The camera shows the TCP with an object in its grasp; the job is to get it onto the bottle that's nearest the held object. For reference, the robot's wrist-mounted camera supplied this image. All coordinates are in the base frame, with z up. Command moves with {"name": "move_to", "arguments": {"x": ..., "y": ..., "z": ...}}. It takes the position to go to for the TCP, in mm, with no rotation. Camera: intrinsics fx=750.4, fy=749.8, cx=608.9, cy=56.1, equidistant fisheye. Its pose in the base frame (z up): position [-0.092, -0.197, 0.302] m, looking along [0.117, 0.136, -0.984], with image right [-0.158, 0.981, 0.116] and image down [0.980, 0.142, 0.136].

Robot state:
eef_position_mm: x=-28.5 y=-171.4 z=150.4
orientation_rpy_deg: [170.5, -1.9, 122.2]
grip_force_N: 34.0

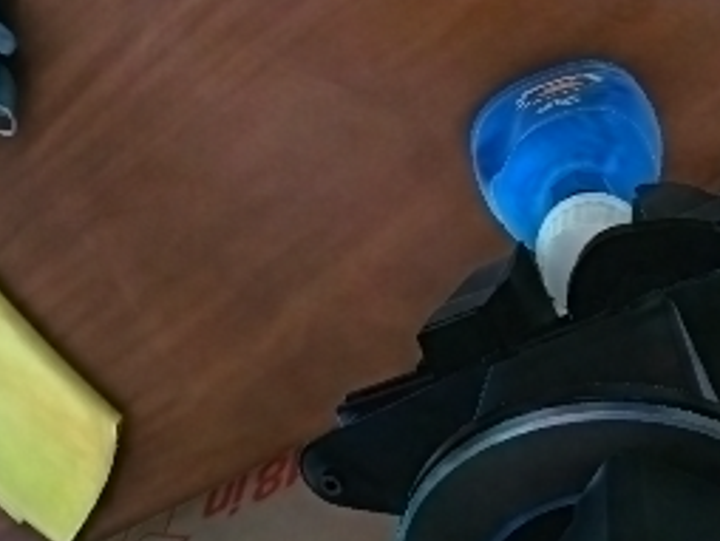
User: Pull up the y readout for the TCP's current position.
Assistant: -171.4
